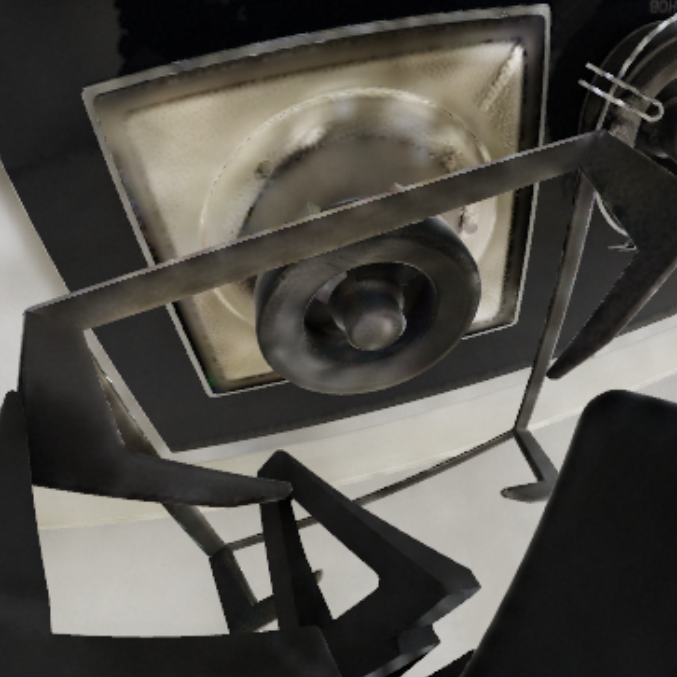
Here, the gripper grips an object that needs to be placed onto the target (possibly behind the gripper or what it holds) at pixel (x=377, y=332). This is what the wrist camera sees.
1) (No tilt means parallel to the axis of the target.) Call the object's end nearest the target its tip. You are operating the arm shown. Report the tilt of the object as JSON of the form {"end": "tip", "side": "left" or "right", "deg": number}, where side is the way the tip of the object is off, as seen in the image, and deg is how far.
{"end": "tip", "side": "left", "deg": 9.4}

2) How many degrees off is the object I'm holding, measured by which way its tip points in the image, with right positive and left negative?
-9.4°

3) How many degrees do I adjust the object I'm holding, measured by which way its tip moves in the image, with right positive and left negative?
9.4°

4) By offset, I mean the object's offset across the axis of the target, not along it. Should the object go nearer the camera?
No

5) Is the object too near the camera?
Yes

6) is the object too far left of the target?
yes

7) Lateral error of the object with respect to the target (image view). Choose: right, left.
Left

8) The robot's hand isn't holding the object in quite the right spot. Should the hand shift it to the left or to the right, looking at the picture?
It should shift it to the right.
